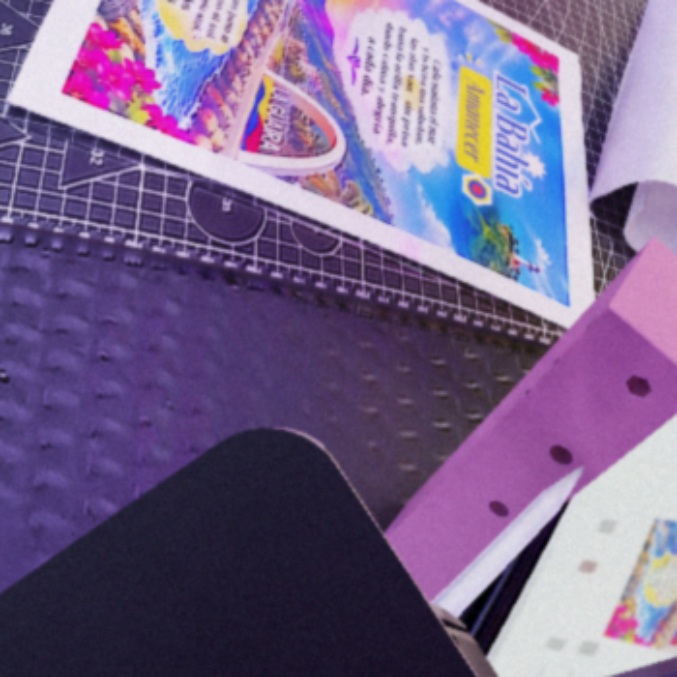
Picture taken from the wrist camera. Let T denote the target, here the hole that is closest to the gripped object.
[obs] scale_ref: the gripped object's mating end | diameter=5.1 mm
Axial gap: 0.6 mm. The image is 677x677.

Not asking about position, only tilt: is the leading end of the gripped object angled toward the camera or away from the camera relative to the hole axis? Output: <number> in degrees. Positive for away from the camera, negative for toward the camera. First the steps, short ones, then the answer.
If it were straight, the gripped object would be seen about 50° from end-on
It's seen about 39° from end-on
Its tail end leans 50 - 39 = 11° toward the camera, so its leading end points away from the camera
Final answer: +11

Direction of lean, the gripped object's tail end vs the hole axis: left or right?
left
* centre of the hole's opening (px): [561, 455]
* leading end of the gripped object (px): [582, 468]
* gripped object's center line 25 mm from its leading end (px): [539, 513]
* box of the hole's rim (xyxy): [549, 445, 572, 464]
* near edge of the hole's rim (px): [565, 447]
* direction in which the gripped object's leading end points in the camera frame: [0.63, -0.46, 0.63]
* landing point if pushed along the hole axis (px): [583, 466]
